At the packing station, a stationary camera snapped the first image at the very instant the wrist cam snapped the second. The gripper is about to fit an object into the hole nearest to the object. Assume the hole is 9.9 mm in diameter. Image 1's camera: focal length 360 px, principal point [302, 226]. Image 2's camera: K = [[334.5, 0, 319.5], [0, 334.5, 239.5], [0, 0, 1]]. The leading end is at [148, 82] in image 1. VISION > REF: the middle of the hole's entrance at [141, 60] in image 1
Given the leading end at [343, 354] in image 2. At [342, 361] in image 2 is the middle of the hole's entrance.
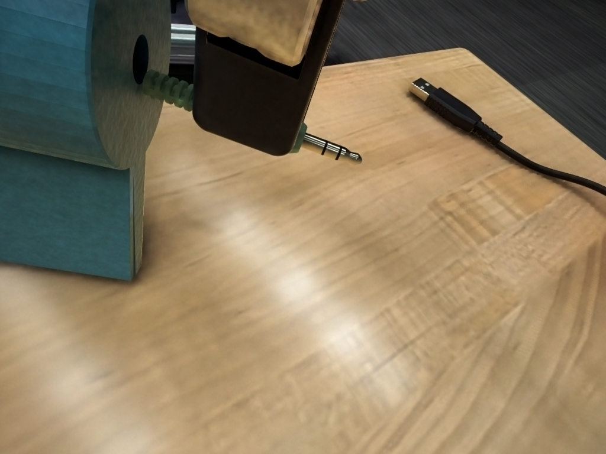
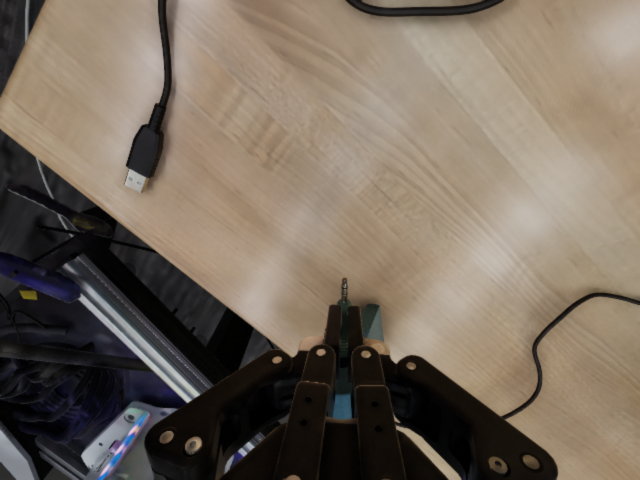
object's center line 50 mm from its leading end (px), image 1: [357, 159]
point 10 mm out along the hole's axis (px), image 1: [189, 72]
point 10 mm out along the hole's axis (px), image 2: [340, 348]
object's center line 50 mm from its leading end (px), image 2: [344, 279]
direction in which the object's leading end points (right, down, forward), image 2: [0.01, 0.93, 0.37]
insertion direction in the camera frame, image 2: [0.17, 0.91, 0.38]
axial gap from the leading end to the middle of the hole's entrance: 1.2 mm
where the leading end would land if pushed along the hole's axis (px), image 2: [343, 355]
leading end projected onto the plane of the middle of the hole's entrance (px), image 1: [142, 80]

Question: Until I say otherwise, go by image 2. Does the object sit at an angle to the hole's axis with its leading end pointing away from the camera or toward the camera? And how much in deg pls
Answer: 0°

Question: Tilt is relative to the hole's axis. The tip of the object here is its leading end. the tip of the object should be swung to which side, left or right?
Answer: right

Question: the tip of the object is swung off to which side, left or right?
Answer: left

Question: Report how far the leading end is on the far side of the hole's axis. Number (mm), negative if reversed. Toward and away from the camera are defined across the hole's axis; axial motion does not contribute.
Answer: 4.6

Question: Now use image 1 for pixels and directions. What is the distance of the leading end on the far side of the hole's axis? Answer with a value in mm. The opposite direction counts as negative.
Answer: 2.4

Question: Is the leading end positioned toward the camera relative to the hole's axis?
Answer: no
